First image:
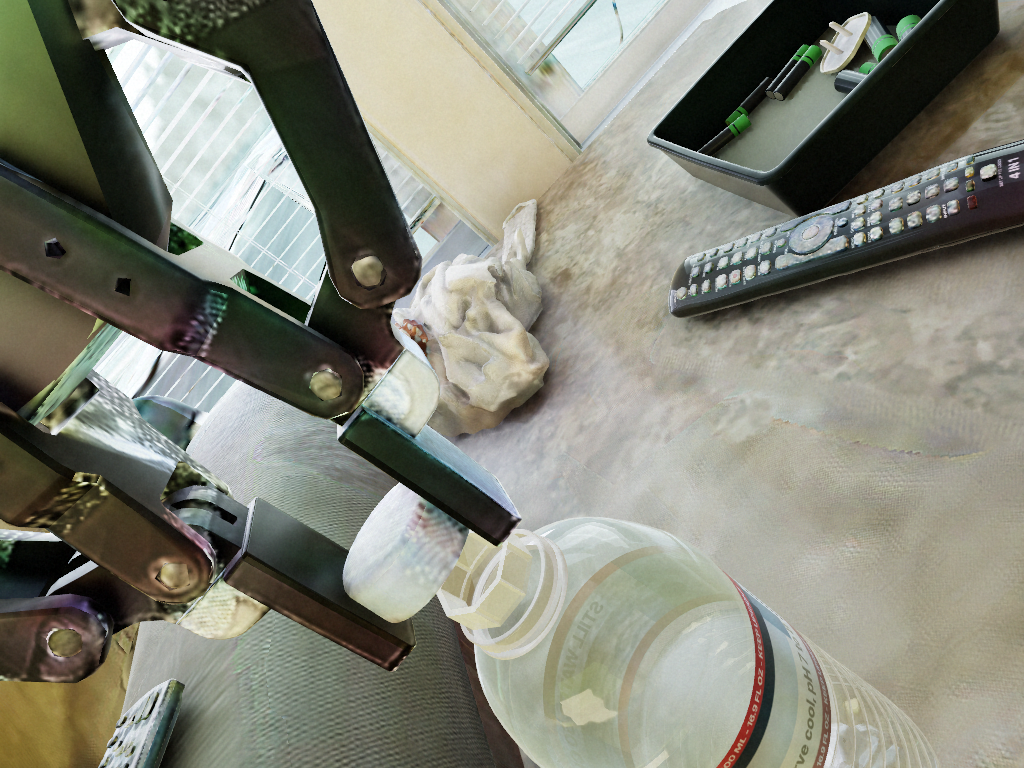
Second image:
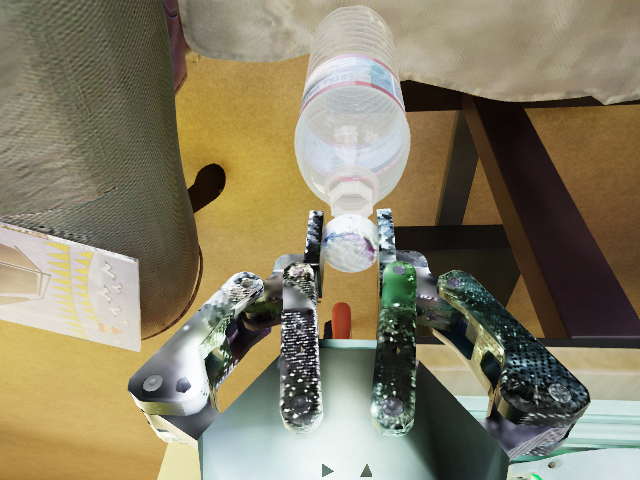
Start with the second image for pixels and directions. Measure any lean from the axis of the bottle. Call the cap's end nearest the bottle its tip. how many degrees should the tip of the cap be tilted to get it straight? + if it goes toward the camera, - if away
+10°
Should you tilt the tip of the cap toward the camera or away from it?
toward
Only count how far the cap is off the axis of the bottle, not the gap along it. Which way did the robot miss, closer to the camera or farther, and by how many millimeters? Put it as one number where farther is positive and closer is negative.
+6 mm
